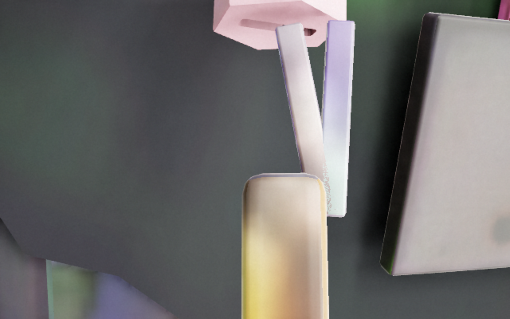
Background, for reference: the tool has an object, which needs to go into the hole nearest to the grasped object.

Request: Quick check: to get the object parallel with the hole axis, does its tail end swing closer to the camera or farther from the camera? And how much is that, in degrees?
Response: 0.5° farther
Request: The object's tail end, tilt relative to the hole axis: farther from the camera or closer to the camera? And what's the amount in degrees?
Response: 0.5° closer
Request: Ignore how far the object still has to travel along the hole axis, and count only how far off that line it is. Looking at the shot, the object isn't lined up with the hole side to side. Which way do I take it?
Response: Left
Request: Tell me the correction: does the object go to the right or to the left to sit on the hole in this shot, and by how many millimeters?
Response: To the left, 8.4 millimeters
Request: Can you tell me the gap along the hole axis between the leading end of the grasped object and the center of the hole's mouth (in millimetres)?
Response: 3.0
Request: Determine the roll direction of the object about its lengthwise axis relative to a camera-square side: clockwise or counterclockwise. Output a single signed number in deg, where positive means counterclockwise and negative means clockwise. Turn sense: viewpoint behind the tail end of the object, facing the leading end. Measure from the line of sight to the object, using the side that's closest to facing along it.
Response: -1.5
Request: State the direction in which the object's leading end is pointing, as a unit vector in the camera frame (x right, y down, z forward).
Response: [0.01, -0.98, 0.18]
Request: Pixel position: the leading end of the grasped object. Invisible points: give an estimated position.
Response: (314, 21)
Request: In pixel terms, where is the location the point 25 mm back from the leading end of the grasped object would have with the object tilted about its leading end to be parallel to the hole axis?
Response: (313, 134)
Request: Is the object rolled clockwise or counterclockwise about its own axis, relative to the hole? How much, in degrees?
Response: 21.4° counterclockwise
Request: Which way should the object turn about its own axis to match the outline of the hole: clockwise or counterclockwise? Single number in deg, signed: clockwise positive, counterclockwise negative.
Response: 21.4
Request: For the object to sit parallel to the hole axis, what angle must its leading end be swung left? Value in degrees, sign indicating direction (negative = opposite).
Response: -1.4
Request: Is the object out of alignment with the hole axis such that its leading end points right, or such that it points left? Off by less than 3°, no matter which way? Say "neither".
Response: neither
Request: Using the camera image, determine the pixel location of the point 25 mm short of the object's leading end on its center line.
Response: (316, 134)
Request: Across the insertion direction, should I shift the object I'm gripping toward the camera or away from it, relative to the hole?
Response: I should shift it away from the camera.
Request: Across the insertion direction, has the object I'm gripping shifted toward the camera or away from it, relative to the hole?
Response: It has shifted toward the camera.
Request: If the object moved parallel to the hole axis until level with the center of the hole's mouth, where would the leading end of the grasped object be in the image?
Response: (315, 8)
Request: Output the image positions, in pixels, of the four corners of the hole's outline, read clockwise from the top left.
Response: (242, 18), (318, 29), (310, 36), (237, 25)
